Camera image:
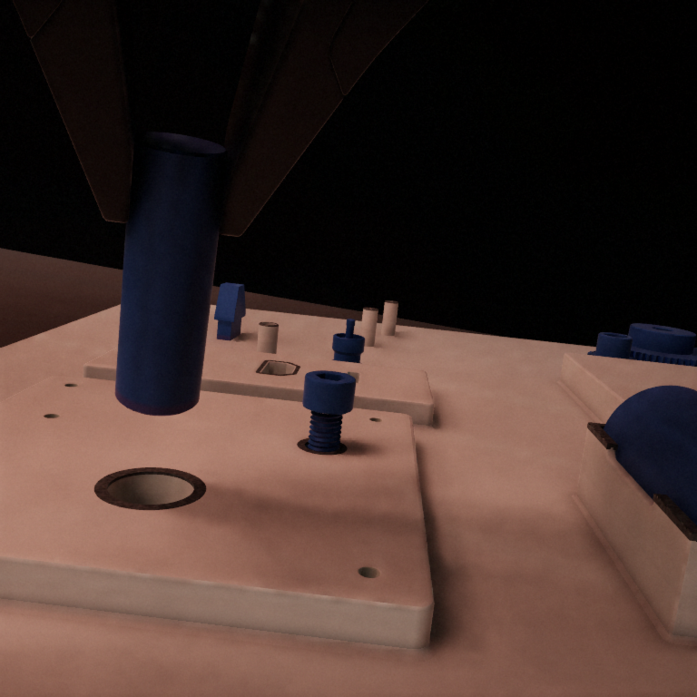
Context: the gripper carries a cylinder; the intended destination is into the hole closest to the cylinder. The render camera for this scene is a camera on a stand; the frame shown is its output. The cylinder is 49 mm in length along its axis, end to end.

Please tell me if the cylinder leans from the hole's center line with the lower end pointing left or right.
left
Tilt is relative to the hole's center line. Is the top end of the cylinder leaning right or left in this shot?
Right.
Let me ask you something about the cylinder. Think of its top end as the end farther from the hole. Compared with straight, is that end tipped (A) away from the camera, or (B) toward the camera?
B
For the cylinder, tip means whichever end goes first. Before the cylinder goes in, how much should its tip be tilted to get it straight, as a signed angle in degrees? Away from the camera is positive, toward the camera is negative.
-13°
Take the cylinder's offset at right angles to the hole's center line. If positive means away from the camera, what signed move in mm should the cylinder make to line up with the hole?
+2 mm
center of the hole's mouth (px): (151, 487)
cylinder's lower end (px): (157, 396)
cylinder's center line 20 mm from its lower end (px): (166, 301)
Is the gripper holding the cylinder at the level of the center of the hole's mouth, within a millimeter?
no
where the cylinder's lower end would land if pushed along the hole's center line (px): (152, 491)
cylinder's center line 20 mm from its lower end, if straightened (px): (162, 295)
